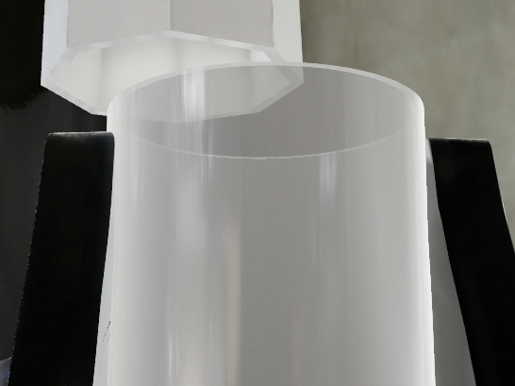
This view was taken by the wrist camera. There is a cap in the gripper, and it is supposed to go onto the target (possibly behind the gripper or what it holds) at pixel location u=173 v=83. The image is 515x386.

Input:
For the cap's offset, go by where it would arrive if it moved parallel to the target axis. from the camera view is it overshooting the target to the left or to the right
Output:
to the right

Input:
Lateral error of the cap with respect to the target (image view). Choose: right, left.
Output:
Right

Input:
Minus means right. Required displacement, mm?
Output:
10.6 mm
